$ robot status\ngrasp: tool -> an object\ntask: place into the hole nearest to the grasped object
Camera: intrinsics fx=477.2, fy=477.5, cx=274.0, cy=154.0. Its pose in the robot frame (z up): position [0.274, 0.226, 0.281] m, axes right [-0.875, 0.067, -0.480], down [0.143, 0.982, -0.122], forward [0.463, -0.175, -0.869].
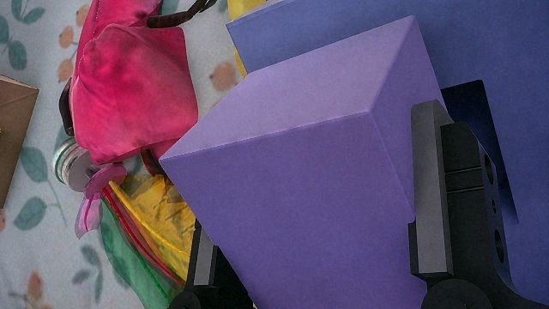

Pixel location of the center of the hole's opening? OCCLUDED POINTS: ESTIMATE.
(416, 172)

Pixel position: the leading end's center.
(357, 124)

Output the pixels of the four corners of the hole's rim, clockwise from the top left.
(316, 121), (481, 78), (522, 226), (366, 244)

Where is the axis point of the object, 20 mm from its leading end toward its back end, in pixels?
(338, 161)

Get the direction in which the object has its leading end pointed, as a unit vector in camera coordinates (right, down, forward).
[0.38, -0.54, 0.75]

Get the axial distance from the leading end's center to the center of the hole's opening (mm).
15

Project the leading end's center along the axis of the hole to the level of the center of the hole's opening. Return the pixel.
(367, 105)

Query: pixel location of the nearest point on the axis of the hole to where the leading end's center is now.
(410, 196)

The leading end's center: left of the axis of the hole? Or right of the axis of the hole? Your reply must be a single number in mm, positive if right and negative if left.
-22

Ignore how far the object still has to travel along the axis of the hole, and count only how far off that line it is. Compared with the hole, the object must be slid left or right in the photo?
Right

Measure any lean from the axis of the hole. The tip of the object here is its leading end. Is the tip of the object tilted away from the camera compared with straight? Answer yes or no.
no

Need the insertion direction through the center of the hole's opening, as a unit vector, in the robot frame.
[0.00, -0.58, -0.82]

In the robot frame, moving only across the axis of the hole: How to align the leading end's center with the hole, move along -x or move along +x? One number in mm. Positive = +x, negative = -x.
-10

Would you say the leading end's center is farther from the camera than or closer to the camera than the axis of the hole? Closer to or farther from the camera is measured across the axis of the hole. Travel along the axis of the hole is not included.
closer

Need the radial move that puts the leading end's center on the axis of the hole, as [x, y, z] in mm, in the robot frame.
[-9.7, 21.9, -15.5]

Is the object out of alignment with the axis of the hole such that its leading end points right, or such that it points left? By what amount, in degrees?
1 degree right

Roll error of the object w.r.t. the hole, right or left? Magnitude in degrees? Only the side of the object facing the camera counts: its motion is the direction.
1 degree left

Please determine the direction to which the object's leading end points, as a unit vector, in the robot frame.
[-0.07, -0.64, -0.77]
